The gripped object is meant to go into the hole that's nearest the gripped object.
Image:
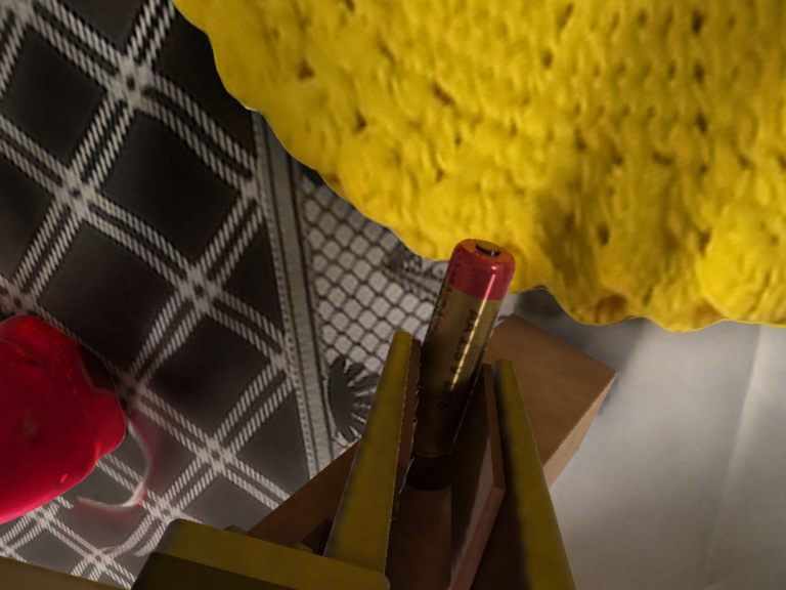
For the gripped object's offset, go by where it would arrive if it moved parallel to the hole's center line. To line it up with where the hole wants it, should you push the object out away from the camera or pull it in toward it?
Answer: Pull in
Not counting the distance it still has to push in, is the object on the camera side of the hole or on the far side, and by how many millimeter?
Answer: On the far side, 2.8 mm.
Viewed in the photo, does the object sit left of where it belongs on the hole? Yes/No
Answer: Yes
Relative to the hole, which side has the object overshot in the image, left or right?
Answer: Left
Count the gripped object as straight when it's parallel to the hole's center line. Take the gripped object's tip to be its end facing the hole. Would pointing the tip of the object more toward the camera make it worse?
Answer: Yes
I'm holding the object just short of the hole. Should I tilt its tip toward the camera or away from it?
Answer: Away from the camera.
